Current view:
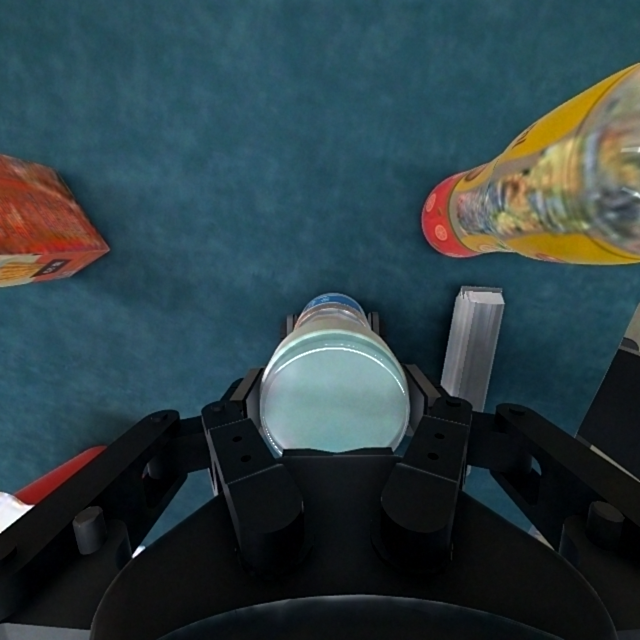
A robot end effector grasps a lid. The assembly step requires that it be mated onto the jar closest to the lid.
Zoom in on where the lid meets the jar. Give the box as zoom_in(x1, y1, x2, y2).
zoom_in(240, 240, 490, 490)
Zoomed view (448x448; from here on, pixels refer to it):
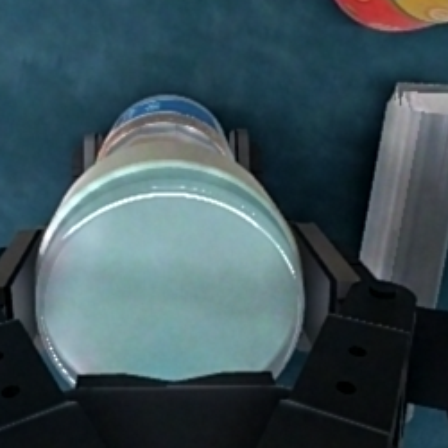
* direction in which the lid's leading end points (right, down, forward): [0.02, -0.21, 0.98]
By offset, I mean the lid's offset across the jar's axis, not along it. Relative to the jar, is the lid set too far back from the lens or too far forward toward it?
Too far forward toward the lens, 6.3 mm.
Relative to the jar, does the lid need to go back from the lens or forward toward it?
Back from the lens, 6.3 mm.
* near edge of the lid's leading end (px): [166, 140]
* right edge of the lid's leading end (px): [283, 255]
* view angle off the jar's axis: 20°
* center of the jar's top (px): [165, 204]
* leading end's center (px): [166, 254]
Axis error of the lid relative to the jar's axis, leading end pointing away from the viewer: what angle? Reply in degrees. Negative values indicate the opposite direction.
1
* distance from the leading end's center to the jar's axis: 6.3 mm
